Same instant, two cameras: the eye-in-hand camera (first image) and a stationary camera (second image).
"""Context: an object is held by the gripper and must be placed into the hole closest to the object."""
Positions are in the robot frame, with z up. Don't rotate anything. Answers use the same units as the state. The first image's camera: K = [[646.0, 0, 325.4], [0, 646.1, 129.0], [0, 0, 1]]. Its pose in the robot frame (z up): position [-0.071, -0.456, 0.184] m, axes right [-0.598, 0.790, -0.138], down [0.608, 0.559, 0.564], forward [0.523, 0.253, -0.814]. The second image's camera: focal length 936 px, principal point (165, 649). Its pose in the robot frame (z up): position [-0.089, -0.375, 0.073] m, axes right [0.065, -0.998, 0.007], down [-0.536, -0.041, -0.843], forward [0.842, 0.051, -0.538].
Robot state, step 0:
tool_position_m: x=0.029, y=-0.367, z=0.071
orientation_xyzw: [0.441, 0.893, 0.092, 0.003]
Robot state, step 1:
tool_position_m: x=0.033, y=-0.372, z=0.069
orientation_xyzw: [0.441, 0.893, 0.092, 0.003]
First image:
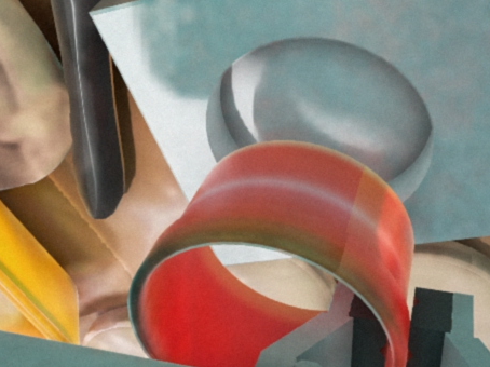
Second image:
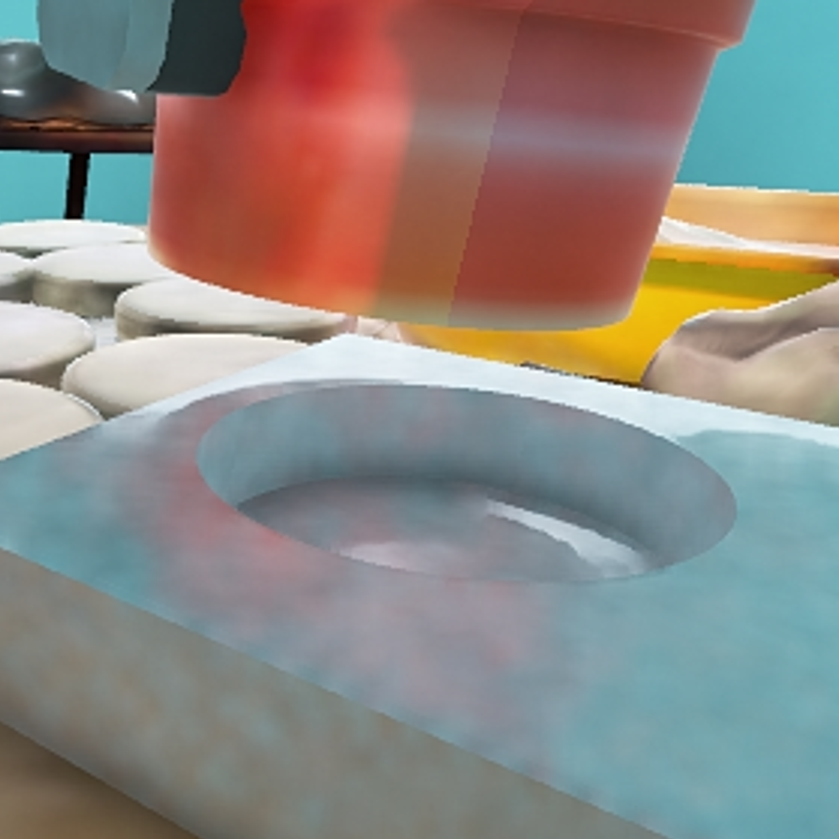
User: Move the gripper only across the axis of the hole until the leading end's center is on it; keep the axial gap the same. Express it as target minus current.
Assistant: x=-0.016, y=-0.010, z=0.000
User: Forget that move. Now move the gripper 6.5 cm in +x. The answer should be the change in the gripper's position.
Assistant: x=0.065, y=0.000, z=0.000
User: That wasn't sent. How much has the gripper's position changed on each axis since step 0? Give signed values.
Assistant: x=0.004, y=-0.005, z=-0.002
